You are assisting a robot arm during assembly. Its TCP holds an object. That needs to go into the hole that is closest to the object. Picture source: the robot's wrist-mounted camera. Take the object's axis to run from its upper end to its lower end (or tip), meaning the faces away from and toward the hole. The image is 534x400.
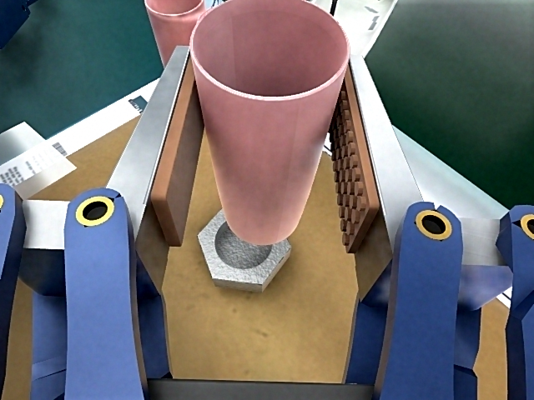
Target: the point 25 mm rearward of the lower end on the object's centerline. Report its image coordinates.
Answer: (263, 183)

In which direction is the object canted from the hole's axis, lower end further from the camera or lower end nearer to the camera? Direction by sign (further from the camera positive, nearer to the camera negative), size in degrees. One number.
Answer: 1

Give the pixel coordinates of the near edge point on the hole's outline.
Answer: (244, 269)

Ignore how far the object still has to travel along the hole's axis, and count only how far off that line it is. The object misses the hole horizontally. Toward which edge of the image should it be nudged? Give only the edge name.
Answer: left

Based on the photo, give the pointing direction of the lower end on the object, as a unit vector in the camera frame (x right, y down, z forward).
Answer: [-0.03, 0.47, 0.88]

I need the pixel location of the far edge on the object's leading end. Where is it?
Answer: (260, 178)

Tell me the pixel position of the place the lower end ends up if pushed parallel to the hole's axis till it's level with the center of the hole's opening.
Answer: (261, 255)

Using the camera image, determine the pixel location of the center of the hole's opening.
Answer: (243, 241)

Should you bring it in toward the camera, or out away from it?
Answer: Out away from it

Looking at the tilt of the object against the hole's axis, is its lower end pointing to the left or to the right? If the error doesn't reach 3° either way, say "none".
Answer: none
